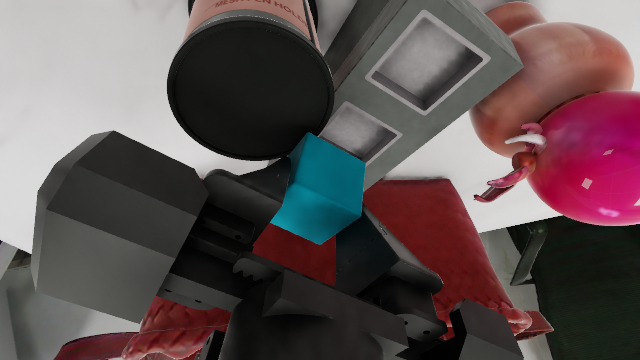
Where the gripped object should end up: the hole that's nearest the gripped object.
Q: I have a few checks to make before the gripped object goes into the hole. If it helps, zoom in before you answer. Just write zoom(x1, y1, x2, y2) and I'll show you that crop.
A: zoom(270, 20, 490, 240)
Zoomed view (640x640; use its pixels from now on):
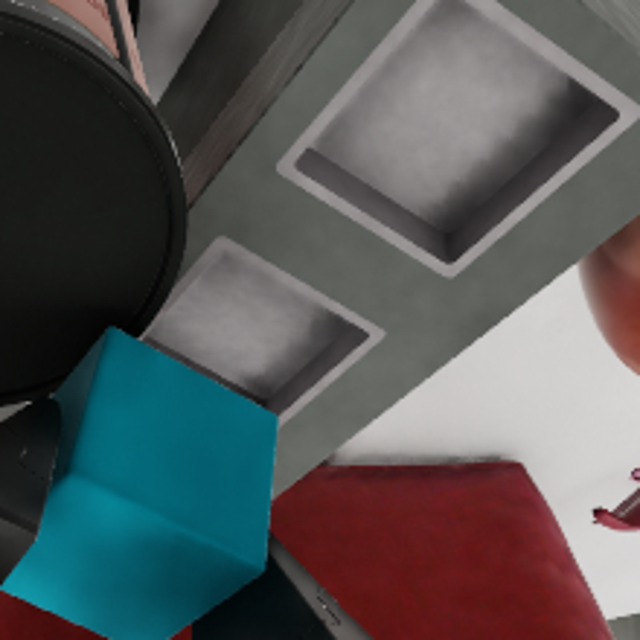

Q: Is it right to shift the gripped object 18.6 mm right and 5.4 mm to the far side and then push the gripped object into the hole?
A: Yes. It's already straight, so go ahead.
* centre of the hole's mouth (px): (243, 347)
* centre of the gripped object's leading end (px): (144, 424)
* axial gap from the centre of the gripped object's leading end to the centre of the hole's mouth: 38.1 mm
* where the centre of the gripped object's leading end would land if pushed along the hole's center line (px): (172, 314)
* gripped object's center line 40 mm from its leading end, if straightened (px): (106, 574)
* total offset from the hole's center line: 19.4 mm
